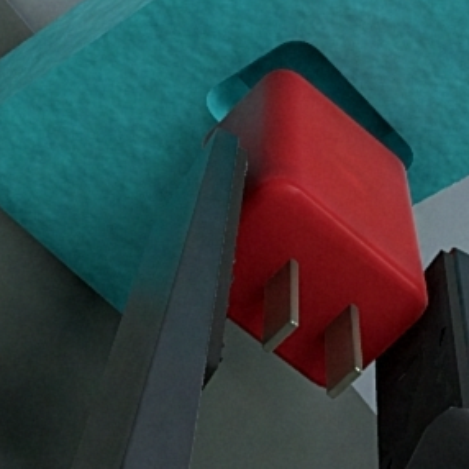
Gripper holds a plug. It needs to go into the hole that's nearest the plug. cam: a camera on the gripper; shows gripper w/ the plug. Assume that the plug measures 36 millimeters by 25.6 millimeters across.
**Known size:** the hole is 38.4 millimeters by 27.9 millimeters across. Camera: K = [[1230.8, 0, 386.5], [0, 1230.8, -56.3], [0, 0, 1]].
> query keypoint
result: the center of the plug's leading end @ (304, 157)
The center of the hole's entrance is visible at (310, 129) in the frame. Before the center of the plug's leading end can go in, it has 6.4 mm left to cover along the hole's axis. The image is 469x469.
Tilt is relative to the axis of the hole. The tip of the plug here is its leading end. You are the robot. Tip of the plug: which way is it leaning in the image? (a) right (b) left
b
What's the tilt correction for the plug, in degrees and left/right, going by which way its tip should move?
6.0° right
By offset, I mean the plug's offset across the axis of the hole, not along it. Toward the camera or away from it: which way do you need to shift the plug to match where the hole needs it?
Toward
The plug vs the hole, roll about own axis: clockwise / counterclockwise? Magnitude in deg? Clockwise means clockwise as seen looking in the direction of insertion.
7.9° counterclockwise
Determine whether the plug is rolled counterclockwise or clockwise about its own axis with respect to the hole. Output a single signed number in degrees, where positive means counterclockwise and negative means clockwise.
7.9
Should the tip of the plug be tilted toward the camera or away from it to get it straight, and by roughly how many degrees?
Toward the camera, 14.2°
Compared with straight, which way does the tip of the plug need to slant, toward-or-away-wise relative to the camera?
Toward the camera
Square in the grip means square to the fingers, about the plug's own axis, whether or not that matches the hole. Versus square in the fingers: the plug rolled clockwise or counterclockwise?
clockwise
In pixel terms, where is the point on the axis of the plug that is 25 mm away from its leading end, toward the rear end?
(305, 223)
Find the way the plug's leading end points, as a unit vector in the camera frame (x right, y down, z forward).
[-0.07, -0.30, 0.95]
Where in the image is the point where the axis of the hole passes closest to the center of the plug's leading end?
(305, 150)
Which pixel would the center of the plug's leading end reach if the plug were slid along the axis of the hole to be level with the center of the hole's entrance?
(309, 137)
